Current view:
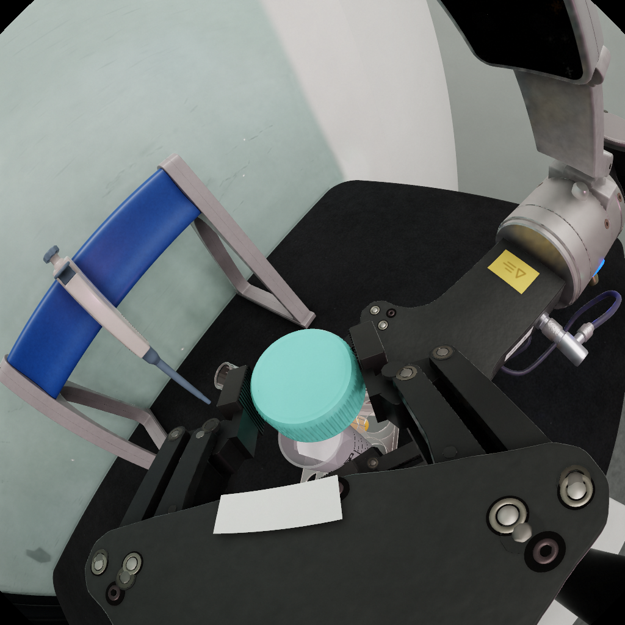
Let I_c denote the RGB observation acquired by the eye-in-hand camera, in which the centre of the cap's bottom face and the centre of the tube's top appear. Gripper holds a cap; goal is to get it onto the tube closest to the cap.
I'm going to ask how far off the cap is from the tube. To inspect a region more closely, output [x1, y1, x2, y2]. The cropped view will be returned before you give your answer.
[250, 290, 450, 490]
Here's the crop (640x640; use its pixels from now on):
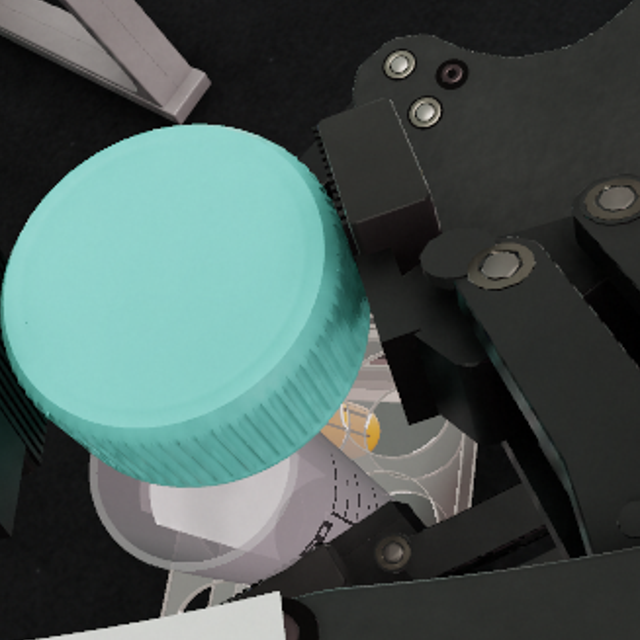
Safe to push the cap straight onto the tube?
Not yet. Tilt the cap's back end 2° left and 4° down in the image, pivoting on its leading end. Move the cap 10.9 mm left and 8.3 mm down in the image. Then push it straight on.
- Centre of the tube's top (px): (189, 462)
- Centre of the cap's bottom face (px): (203, 326)
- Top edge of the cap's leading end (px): (205, 186)
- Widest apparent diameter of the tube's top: 220 px
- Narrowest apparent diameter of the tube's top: 202 px
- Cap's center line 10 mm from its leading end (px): (169, 284)
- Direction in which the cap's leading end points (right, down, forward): [0.31, 0.62, 0.72]
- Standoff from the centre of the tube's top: 24.9 mm
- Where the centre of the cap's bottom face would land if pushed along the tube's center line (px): (272, 391)
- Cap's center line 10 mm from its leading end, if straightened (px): (165, 291)
